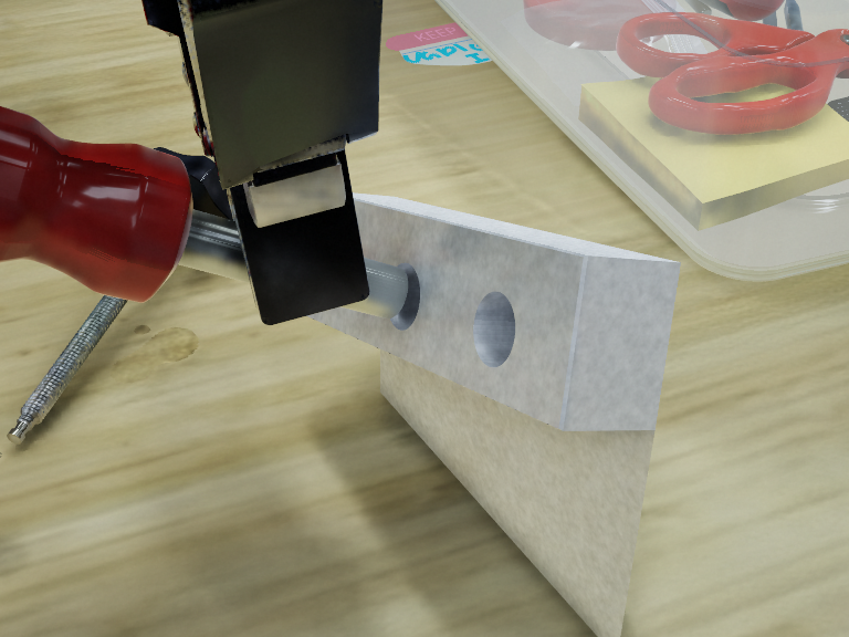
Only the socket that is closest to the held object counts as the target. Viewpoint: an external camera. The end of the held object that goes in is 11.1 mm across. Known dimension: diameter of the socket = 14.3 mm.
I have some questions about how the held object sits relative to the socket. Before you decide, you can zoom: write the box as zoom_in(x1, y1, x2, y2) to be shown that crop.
zoom_in(340, 220, 480, 360)
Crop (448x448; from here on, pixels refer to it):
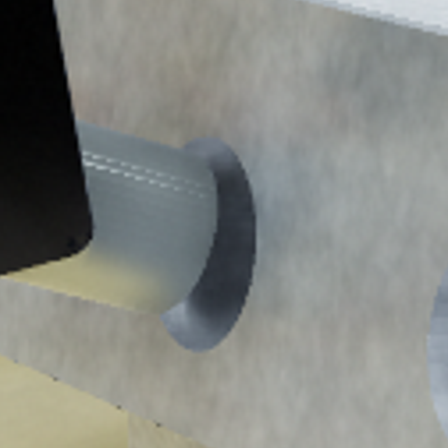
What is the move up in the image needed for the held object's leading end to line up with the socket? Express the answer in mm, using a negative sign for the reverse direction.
0
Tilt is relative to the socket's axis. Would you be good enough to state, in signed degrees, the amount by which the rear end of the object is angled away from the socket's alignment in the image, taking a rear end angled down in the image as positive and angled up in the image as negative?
-11.0°
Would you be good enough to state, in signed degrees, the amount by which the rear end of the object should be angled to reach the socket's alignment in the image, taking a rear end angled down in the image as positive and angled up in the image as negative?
+11.0°
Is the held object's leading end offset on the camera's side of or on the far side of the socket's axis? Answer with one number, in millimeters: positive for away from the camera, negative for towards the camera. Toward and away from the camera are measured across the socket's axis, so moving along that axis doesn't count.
-1
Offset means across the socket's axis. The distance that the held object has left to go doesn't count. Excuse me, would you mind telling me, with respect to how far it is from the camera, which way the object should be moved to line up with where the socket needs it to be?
Farther from the camera
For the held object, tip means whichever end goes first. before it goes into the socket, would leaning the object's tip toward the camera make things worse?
yes
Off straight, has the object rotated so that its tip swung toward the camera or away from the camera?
Toward the camera
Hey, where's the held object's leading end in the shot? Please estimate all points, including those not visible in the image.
[179, 235]
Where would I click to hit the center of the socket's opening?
[201, 243]
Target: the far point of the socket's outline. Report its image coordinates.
[149, 241]
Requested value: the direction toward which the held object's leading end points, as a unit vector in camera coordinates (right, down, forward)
[0.86, 0.23, 0.46]
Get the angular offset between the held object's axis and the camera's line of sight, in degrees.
64.0
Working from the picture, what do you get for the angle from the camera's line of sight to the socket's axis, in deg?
60.7
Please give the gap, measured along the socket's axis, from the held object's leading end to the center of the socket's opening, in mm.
2
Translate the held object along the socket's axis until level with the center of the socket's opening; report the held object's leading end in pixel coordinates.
[207, 237]
